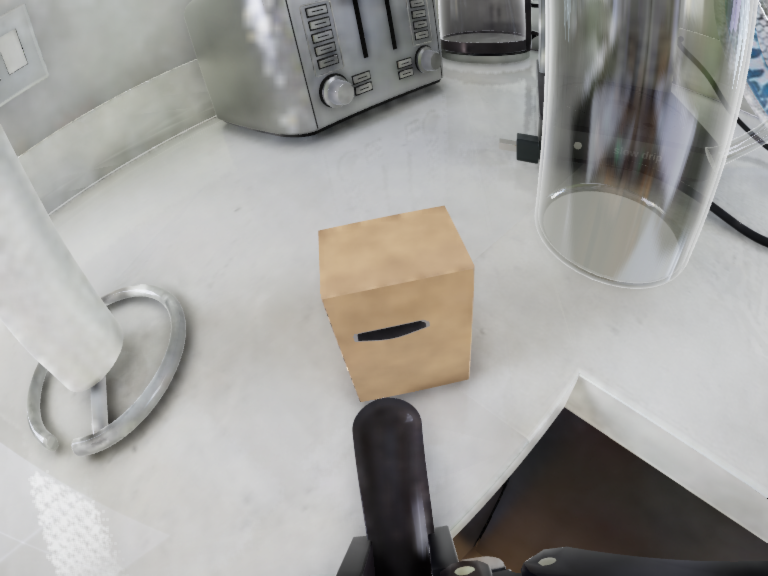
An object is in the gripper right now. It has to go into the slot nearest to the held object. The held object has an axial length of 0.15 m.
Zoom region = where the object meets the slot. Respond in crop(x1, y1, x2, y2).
crop(240, 216, 600, 576)
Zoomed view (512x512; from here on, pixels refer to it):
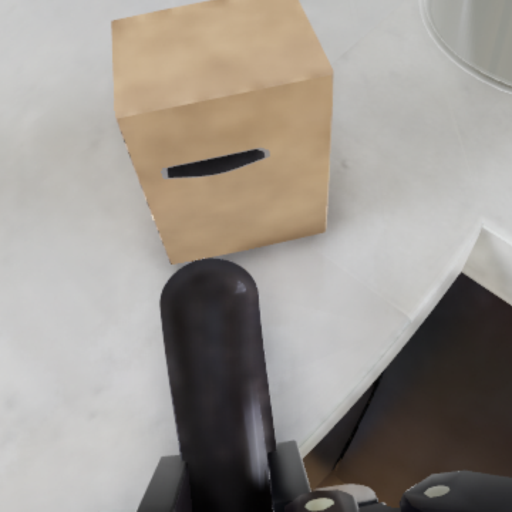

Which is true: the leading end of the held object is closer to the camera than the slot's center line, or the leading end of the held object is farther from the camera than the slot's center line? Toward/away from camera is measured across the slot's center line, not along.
Farther

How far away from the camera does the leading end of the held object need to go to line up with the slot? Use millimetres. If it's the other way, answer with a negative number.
-15.0

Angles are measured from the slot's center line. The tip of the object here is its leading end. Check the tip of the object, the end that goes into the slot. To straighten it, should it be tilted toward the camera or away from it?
Away from it

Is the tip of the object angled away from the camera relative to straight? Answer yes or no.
no

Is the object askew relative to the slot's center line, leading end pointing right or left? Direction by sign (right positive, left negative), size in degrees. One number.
1

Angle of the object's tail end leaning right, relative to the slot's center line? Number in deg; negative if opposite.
-1

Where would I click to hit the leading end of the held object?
(203, 260)

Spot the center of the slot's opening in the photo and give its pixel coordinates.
(216, 166)

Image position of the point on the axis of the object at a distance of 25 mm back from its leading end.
(217, 351)

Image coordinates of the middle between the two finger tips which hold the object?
(235, 486)

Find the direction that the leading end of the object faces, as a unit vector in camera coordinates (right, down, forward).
[-0.13, -0.75, 0.65]

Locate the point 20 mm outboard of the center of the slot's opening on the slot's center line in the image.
(229, 228)

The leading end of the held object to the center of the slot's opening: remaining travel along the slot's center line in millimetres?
18.7 mm

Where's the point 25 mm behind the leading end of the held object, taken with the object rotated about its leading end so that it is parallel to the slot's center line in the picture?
(218, 347)

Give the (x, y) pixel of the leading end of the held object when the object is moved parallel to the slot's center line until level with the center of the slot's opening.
(193, 204)
